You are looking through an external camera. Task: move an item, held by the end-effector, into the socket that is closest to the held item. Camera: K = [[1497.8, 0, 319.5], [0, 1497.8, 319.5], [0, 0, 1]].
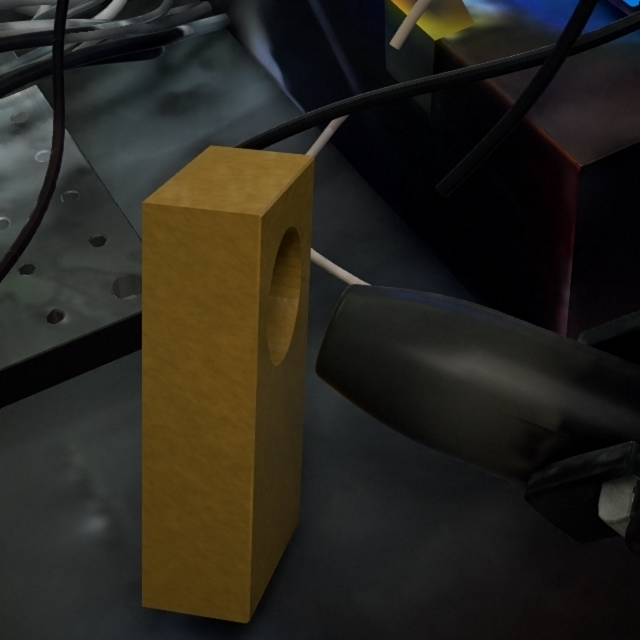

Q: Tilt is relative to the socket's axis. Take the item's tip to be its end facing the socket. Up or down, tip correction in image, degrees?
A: Down 14°
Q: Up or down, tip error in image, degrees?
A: Up 14°
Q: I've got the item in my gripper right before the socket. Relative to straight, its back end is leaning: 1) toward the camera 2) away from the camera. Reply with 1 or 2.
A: 2
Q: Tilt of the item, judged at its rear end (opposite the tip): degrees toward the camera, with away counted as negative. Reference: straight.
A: -6°
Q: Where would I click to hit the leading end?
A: x=330, y=328
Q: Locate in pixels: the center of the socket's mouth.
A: x=284, y=295
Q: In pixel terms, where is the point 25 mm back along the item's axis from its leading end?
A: x=421, y=363
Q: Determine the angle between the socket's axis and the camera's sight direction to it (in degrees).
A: 78°
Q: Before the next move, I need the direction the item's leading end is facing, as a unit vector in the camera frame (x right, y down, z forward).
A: [-0.93, -0.36, 0.09]
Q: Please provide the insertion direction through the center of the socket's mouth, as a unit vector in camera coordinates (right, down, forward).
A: [-0.97, -0.12, 0.19]
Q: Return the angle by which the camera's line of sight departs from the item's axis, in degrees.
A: 86°
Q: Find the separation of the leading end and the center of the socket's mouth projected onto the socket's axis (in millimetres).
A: 11.9 mm
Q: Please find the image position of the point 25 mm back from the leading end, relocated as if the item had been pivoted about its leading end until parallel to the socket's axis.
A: x=427, y=340
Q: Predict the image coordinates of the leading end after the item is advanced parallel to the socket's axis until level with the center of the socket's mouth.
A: x=285, y=322
